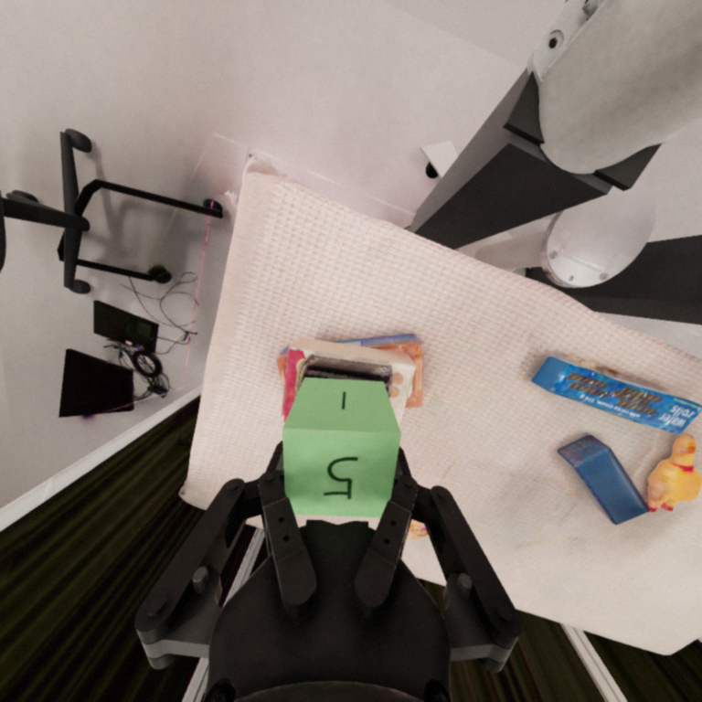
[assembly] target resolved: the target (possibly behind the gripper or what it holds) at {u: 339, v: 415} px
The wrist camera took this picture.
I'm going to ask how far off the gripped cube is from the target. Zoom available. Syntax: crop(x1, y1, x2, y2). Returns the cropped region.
crop(270, 290, 480, 500)
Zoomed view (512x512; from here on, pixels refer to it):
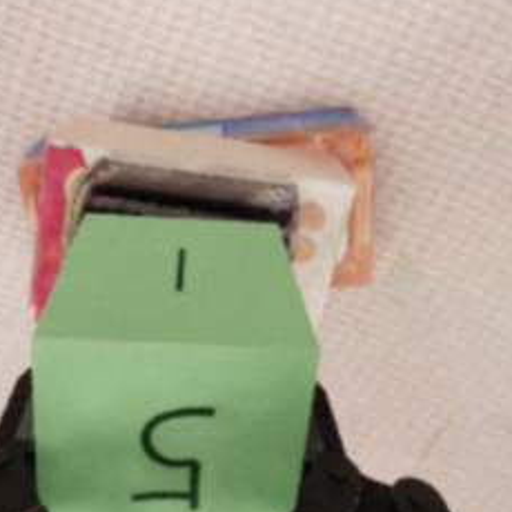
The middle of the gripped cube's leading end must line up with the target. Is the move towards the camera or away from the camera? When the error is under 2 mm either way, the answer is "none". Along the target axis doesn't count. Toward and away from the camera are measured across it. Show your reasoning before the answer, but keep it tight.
Leading end at [177, 300], target at [169, 307]
Gap along the axis ≈ 8.5 mm
Pushed straight on, it lands at [178, 288]
Its miss has a component of 19.7 px towards the camera
Scale that way ≈ 2.22 px/mm
Offset = 19.7 / 2.22 = 8.9 mm
Answer: Away
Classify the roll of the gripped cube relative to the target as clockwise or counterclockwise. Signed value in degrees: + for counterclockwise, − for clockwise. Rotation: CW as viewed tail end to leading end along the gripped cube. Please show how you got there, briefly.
Across its leading end, its midline runs from [85, 296] to [268, 305]
Matched to the target, that would run from [85, 291] to [267, 310]
So it's rolled about 4° counterclockwise
Answer: 4
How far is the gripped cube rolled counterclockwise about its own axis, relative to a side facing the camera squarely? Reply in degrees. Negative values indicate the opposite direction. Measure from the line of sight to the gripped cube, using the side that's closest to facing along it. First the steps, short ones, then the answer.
Across its leading end, its midline runs from [85, 296] to [268, 305]
Square to the camera, that would run from [85, 297] to [268, 304]
So it's rolled about 1° clockwise
Answer: -1
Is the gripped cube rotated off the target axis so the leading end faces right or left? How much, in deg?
Left, 3°
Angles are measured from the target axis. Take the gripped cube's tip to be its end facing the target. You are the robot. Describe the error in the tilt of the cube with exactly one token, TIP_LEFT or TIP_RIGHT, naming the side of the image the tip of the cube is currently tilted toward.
TIP_LEFT
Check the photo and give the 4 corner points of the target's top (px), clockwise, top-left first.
[63, 201], [299, 234], [264, 402], [53, 372]
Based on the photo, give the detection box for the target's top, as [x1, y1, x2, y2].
[53, 201, 299, 402]
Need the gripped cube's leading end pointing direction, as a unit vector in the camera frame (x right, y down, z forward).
[-0.01, -0.31, 0.95]
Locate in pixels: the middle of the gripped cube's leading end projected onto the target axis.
[167, 319]
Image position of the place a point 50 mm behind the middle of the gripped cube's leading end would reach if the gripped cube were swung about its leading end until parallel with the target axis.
[163, 396]
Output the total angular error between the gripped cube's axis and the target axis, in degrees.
3°
